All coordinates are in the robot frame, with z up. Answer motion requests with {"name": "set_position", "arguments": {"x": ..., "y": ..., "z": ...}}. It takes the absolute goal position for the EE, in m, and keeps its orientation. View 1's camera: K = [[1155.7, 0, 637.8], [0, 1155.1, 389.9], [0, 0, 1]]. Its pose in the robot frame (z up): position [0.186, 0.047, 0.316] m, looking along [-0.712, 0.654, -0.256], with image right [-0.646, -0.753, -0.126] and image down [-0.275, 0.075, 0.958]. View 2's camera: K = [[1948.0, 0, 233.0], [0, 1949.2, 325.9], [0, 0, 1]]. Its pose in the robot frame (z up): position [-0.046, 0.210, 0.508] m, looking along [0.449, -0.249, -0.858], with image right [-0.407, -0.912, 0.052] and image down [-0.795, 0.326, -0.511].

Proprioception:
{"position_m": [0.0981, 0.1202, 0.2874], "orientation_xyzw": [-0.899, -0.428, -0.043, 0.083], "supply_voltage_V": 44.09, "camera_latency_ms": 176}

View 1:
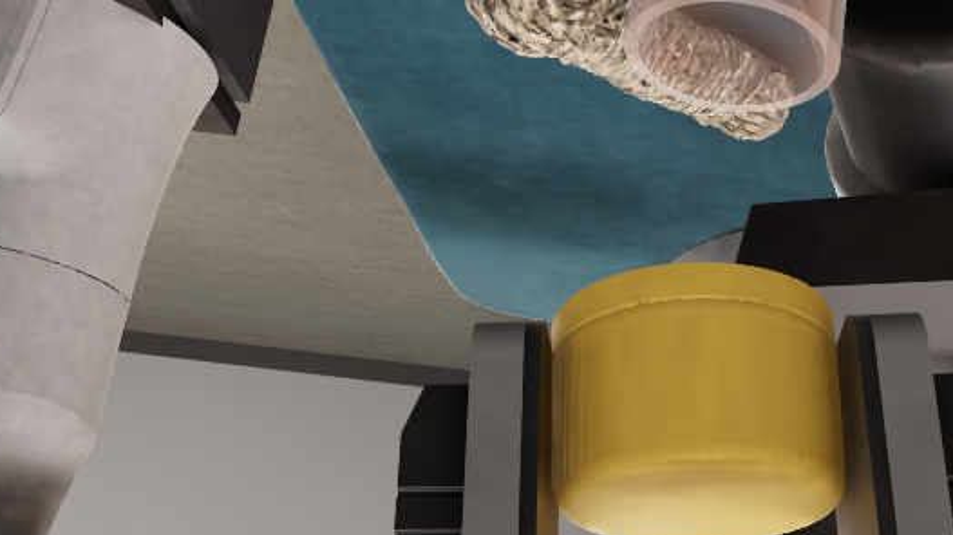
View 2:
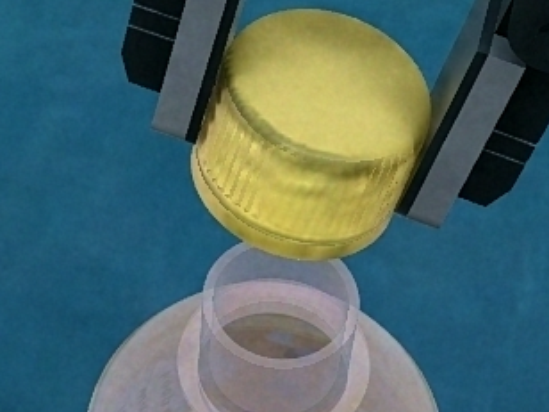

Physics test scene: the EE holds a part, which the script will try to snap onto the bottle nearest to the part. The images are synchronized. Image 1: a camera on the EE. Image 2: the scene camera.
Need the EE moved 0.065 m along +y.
{"name": "set_position", "arguments": {"x": 0.0981, "y": 0.1852, "z": 0.2874}}

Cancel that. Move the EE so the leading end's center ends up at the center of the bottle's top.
{"name": "set_position", "arguments": {"x": 0.0976, "y": 0.1198, "z": 0.2537}}
